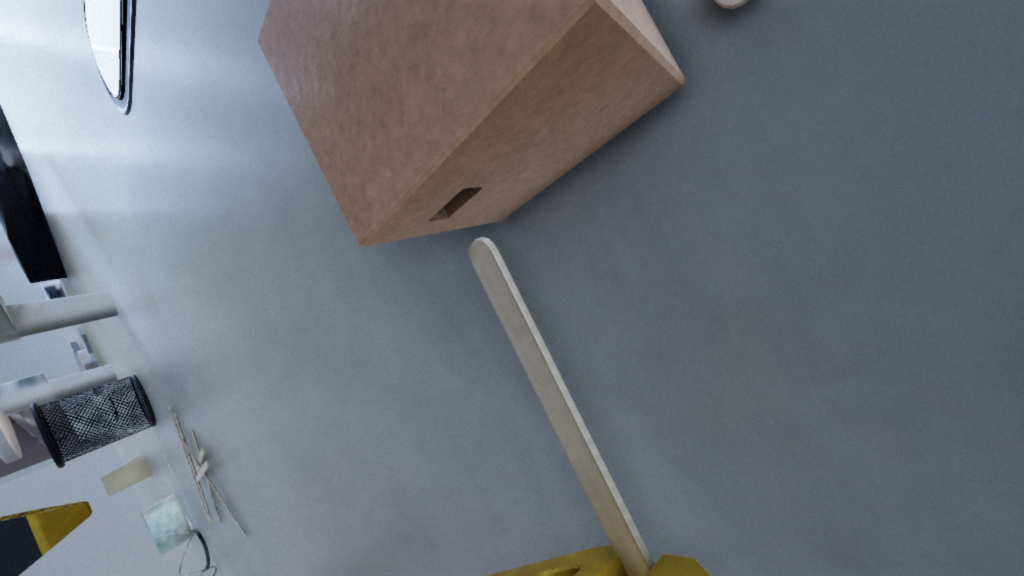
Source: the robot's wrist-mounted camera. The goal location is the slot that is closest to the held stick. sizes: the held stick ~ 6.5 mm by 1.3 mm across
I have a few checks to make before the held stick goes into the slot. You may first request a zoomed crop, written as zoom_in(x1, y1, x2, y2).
zoom_in(240, 70, 590, 420)
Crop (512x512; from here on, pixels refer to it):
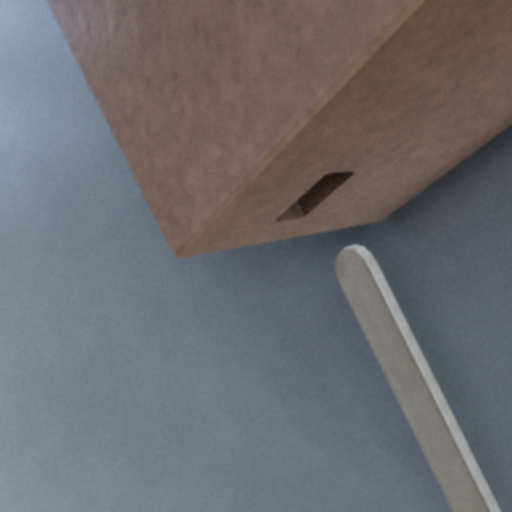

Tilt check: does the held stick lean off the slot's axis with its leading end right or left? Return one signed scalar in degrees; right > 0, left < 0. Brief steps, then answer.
Leading end at [345, 248]
20 mm back along its center line: [433, 426]
If it were straight, that would be at [436, 426]
The difference has a component of 2.5 px left
At about 10.03 px/mm, that's 2.5 / 10.03 = 0.2 mm
Its rear end leans asin(0.2 / 20) = 1° that way, so its leading end points right
Answer: 1

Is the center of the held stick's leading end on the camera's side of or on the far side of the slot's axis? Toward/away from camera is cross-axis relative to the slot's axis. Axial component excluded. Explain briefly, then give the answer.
Leading end at [345, 248], slot at [314, 197]
Gap along the axis ≈ 7.3 mm
Pushed straight in, it lands at [312, 185]
Its miss has a component of 11.2 px towards the camera
Scale that way ≈ 3.12 px/mm
Offset = 11.2 / 3.12 = 3.6 mm
Answer: camera's side

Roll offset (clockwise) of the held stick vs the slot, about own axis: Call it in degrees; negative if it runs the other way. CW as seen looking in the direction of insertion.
-17

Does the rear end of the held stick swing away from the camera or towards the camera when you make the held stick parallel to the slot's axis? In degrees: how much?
1° towards

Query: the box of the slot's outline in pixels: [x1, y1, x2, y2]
[273, 171, 356, 222]

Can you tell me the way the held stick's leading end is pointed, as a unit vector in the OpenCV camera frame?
[-0.45, -0.89, 0.02]

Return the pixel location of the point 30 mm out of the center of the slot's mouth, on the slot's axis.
[441, 446]

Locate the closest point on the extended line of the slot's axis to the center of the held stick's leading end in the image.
[344, 256]
